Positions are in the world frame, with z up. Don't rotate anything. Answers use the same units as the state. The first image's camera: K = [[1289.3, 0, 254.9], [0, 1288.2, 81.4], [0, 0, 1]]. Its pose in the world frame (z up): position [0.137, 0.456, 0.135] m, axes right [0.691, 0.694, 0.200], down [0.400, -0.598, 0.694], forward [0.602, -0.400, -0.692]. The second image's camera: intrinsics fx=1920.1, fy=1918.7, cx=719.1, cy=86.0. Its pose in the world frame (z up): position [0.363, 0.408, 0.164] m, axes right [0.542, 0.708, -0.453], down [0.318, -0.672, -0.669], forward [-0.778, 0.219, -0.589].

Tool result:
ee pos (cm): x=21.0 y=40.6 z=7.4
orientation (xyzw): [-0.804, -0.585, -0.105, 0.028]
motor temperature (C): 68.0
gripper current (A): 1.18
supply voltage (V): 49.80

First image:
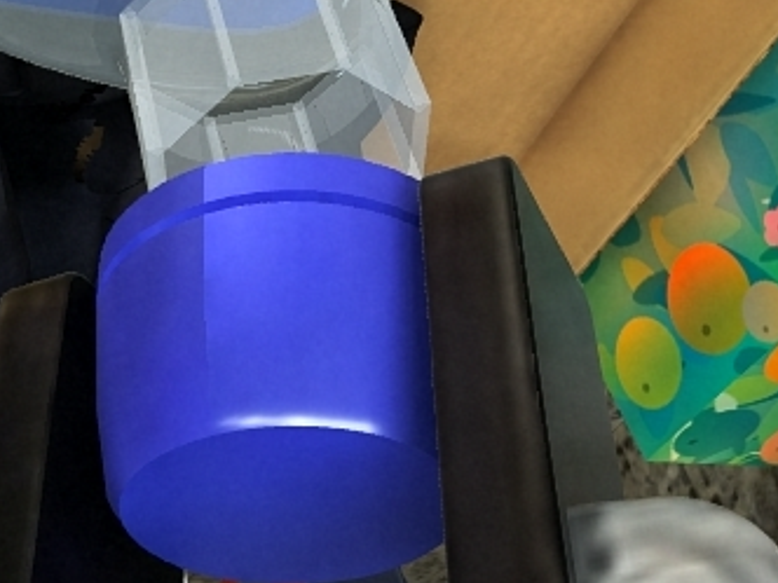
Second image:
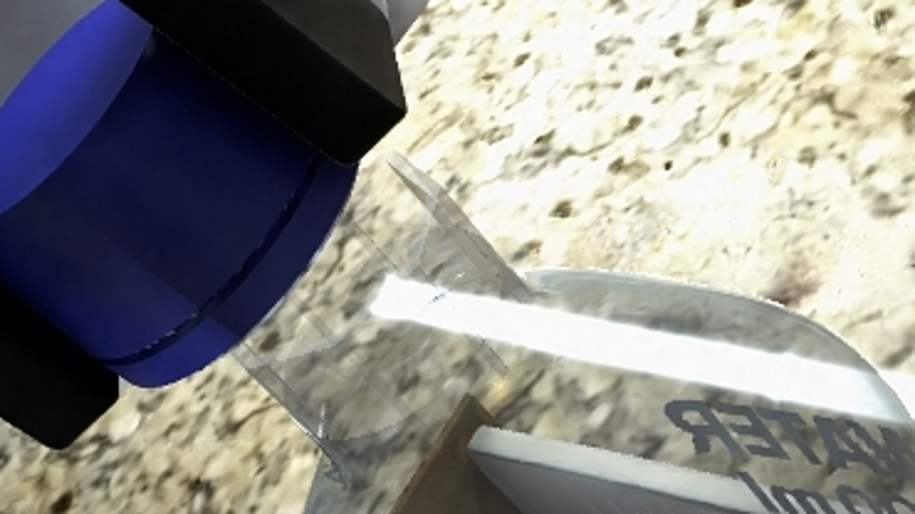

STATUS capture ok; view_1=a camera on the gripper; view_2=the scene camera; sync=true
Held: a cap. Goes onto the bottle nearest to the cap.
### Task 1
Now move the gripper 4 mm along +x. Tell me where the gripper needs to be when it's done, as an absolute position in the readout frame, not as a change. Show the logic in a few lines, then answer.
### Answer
Now at x=21.0 y=40.6 z=7.4
Move by x=0.4 y=0.0 z=0.0
x: 21.0 + 0.4 = 21.4
y: 40.6 + 0.0 = 40.6
z: 7.4 + 0.0 = 7.4
=> x=21.4 y=40.6 z=7.4
